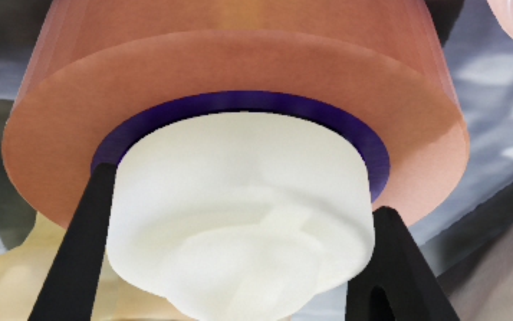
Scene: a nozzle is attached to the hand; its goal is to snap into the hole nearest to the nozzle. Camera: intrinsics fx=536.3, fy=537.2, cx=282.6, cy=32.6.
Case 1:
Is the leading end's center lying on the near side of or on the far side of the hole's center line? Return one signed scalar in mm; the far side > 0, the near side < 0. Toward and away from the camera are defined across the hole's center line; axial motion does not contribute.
-2.6
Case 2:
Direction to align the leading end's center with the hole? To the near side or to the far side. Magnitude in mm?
2.6 mm to the far side
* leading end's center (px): x=242, y=183
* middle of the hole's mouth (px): x=242, y=185
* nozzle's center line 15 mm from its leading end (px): x=241, y=253
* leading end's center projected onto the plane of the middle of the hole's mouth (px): x=242, y=179
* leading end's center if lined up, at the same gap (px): x=242, y=189
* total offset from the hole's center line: 2.6 mm
